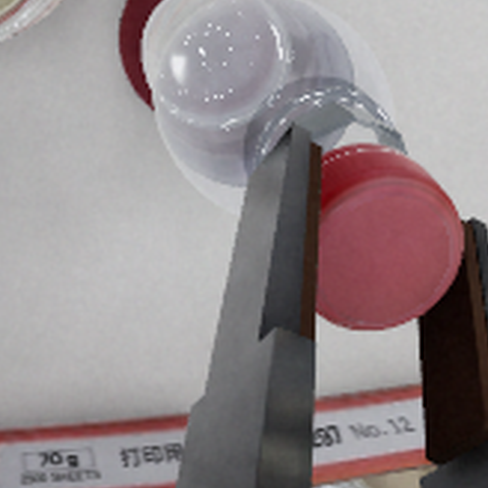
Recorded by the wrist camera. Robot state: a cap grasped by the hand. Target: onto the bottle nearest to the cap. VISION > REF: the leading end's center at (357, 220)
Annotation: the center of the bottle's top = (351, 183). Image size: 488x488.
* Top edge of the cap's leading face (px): (359, 142)
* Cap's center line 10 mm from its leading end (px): (371, 241)
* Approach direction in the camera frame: [-0.29, -0.34, 0.90]
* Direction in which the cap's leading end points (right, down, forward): [-0.24, -0.40, 0.89]
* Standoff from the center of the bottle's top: 2.9 mm
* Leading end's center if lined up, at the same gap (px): (355, 187)
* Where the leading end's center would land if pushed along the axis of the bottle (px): (352, 215)
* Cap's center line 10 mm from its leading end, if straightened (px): (374, 238)
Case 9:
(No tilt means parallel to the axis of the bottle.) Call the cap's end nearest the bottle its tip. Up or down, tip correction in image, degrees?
Down 3°
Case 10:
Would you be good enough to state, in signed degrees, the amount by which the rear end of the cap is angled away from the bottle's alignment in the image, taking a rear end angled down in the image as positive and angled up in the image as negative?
+3°
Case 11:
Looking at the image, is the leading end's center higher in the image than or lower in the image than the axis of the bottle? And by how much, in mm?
6.6 mm lower
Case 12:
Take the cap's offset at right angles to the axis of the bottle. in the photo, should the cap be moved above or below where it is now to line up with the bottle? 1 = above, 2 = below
1
